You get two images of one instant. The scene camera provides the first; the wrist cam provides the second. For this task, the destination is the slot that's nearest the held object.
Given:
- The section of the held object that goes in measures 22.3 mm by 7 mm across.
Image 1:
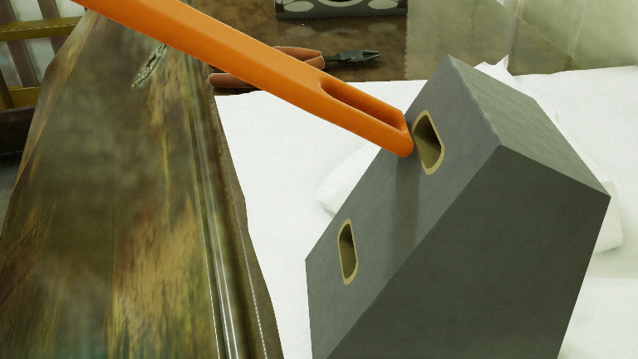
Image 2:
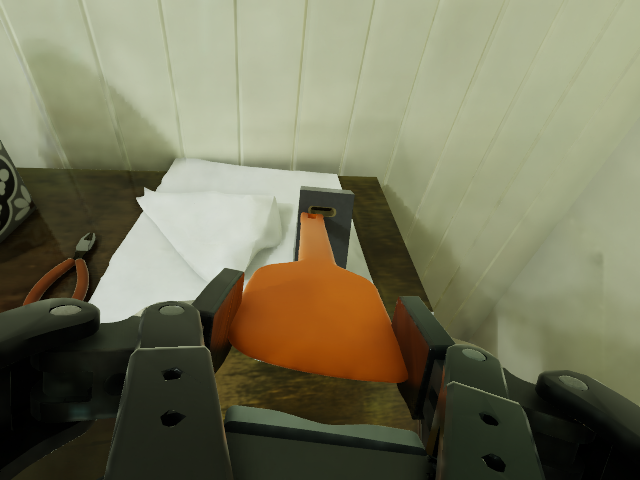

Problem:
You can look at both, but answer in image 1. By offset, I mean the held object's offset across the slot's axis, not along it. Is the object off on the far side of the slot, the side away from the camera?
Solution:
Yes
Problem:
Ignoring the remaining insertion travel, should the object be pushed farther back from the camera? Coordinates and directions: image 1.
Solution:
No.
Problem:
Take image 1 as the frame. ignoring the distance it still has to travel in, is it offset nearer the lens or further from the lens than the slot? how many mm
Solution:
further from the lens, 10.8 mm
